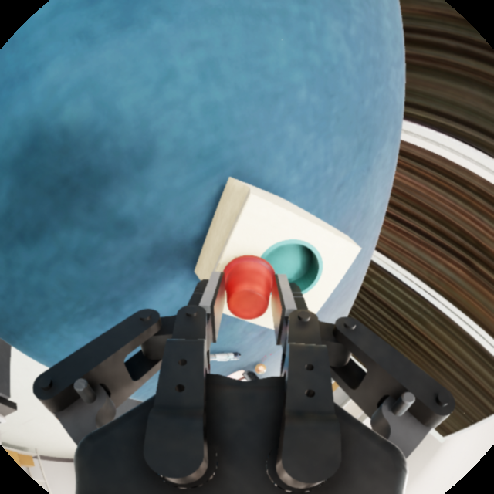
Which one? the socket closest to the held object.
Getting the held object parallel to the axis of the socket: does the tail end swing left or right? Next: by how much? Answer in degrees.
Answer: right, 1 deg
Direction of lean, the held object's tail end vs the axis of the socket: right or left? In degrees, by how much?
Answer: left, 1 deg
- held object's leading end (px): (248, 278)
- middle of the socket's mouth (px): (290, 271)
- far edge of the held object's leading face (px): (253, 299)
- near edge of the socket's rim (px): (287, 243)
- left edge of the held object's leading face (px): (222, 282)
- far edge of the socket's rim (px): (292, 294)
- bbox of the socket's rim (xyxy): [260, 243, 318, 295]
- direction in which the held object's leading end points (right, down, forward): [0.03, -0.42, 0.91]
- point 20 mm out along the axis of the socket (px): (296, 289)
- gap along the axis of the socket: 1.8 mm
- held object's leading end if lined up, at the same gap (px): (290, 272)
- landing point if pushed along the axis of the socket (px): (248, 277)
